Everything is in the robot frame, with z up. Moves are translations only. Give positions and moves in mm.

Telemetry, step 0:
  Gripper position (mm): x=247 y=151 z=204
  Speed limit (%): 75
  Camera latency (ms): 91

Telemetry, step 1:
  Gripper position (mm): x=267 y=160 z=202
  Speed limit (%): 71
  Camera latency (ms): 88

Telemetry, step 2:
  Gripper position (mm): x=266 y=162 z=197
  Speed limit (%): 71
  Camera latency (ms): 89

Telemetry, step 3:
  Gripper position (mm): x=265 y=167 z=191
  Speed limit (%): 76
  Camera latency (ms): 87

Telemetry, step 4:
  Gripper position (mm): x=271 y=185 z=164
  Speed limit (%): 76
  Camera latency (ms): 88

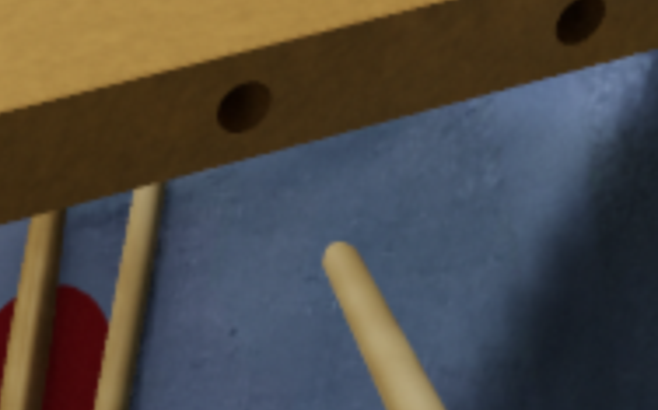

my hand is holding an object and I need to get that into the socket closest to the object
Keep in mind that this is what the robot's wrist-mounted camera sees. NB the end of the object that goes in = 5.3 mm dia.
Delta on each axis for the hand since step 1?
x=4 y=25 z=-38
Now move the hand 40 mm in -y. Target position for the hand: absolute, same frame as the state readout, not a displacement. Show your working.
Now at x=271 y=185 z=164
Move by x=0 y=-40 z=0
x: 271 + 0 = 271
y: 185 - 40 = 145
z: 164 + 0 = 164
Answer: x=271 y=145 z=164
